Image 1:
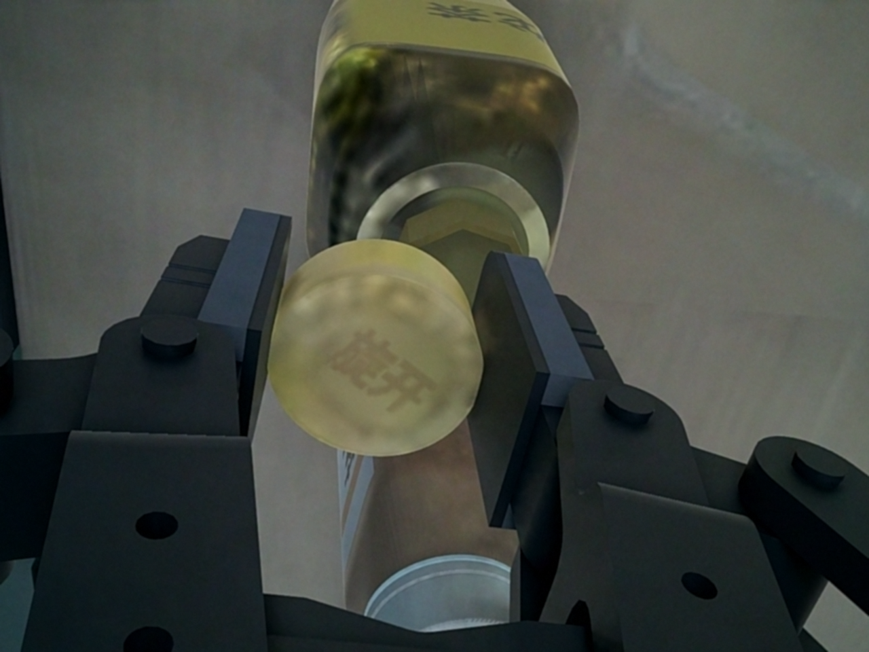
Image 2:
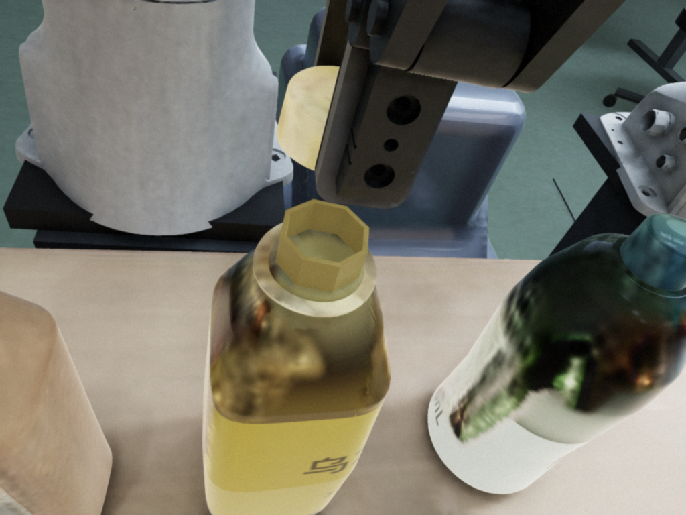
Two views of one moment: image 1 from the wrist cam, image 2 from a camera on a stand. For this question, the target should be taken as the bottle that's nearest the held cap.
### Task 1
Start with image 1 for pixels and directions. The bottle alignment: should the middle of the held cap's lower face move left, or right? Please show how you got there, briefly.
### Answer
Leading end at [373, 326], bottle at [462, 288]
Gap along the axis ≈ 17.0 mm
Pushed straight on, it lands at [372, 277]
Its miss has a component of 88.4 px left
Scale that way ≈ 5.89 px/mm
Offset = 88.4 / 5.89 = 15.0 mm
=> Right
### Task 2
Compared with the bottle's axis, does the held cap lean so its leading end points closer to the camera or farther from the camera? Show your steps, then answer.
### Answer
Leading end at [373, 326]
10 mm back along its center line: [372, 359]
If it were straight, that would be at [373, 361]
The difference has a component of 2.0 px closer to the camera
At about 6.07 px/mm, that's 2.0 / 6.07 = 0.3 mm
Its rear end leans asin(0.3 / 10) = 2° that way, so its leading end points farther from the camera
=> Farther
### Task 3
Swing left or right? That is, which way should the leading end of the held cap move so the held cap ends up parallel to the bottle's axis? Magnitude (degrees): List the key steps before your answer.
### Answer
Leading end at [373, 326]
10 mm back along its center line: [372, 359]
If it were straight, that would be at [373, 361]
The difference has a component of 1.0 px left
At about 7.12 px/mm, that's 1.0 / 7.12 = 0.1 mm
Its rear end leans asin(0.1 / 10) = 1° that way, so its leading end points right
=> 1° left
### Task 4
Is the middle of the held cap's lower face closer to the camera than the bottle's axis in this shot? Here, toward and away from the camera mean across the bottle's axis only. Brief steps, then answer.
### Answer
Image 1: leading end at [373, 326], bottle at [462, 288]
Image 2: leading end at [332, 142], bottle at [325, 231]
Let g be the gap along the axis, d the offset away from image 1's camera, and s the offset to the right in image 1
s ≈ -15.0 mm
In image 1 it looks 2.7 mm out along the axis: 0.46 g + 0.88 d + 0.1 s = 2.7
In image 2 it looks 22.6 mm out along the axis: 0.72 g - 0.36 d - 0.59 s = 22.6
Solving: g = 17.0 mm, d = -4.1 mm
=> Yes
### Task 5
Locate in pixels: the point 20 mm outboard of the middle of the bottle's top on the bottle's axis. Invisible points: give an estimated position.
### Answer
[475, 349]
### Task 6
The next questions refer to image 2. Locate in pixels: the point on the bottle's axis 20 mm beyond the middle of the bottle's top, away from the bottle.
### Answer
[341, 172]
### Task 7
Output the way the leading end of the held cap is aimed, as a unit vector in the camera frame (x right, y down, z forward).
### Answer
[-0.23, 0.67, 0.70]
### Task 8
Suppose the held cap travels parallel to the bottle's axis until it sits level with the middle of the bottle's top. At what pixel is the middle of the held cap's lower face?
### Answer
[320, 191]
